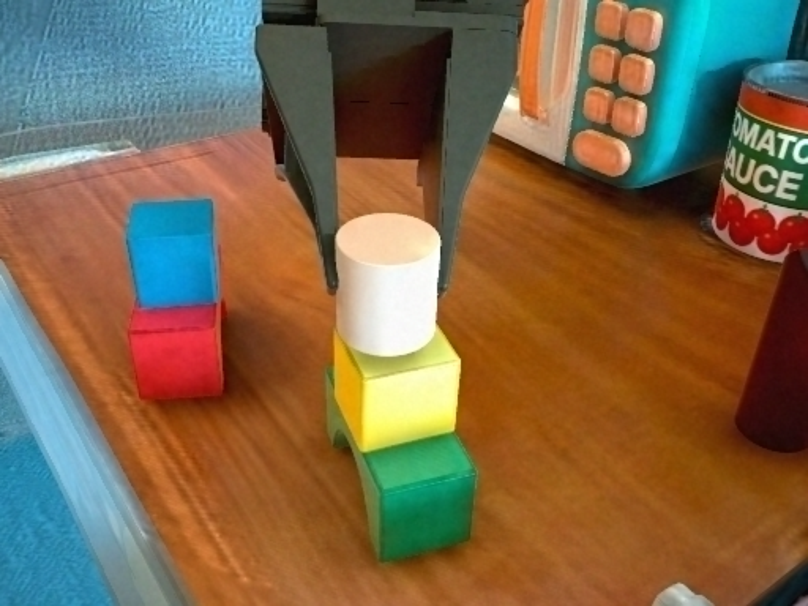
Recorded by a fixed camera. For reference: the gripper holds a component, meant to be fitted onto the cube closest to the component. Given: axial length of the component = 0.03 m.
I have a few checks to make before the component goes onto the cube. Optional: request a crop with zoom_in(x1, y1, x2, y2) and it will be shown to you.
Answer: zoom_in(240, 160, 530, 450)
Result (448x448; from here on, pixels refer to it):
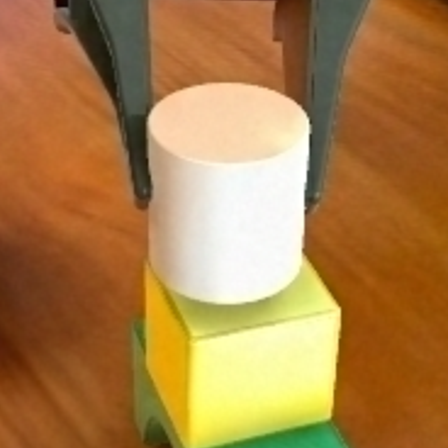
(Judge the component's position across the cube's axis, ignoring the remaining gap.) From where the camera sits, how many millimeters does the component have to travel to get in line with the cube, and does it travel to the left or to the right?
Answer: 3 mm, to the right
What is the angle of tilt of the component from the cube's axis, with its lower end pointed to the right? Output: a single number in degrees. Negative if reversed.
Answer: -0.1
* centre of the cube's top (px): (241, 281)
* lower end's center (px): (225, 258)
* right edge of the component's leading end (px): (301, 260)
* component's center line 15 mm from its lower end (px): (227, 191)
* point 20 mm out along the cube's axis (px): (244, 193)
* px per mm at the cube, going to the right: 5.2
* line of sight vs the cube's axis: 54.0 degrees
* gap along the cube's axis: 0.6 cm
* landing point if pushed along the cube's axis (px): (225, 283)
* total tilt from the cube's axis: 1.3 degrees
